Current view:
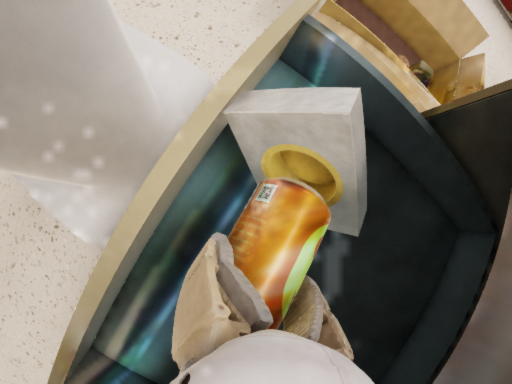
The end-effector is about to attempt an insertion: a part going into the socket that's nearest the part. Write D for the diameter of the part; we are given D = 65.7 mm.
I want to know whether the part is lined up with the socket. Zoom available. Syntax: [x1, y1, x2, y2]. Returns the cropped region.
[170, 110, 410, 350]
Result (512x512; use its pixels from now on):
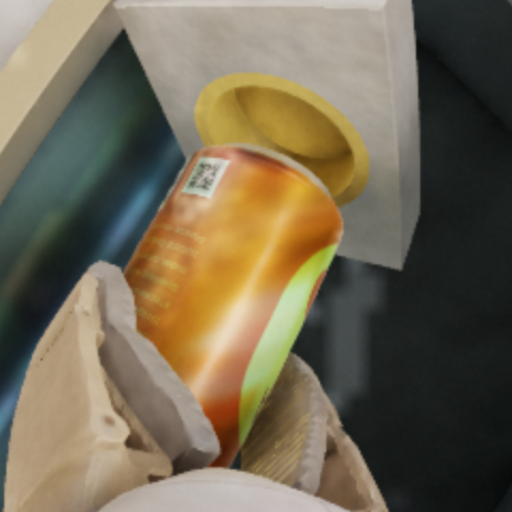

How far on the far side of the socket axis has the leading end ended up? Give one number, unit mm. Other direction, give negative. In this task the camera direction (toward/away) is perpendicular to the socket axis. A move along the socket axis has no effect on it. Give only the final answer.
-7

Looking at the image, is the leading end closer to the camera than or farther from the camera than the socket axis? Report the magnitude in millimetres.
closer, 7 mm

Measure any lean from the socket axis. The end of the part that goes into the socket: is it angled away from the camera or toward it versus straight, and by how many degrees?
Toward the camera, 11°

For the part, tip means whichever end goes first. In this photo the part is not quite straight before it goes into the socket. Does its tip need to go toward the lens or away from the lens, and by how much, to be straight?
Away from the lens, 11°

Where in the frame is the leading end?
[273, 179]

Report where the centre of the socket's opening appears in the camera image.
[278, 148]

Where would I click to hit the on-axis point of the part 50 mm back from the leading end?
[215, 294]

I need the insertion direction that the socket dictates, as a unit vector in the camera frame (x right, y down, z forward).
[0.48, -0.73, 0.49]

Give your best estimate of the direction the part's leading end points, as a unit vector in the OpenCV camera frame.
[0.47, -0.82, 0.32]

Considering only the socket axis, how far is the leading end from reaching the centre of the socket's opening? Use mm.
20 mm

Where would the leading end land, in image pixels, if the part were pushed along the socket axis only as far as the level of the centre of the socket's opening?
[292, 143]
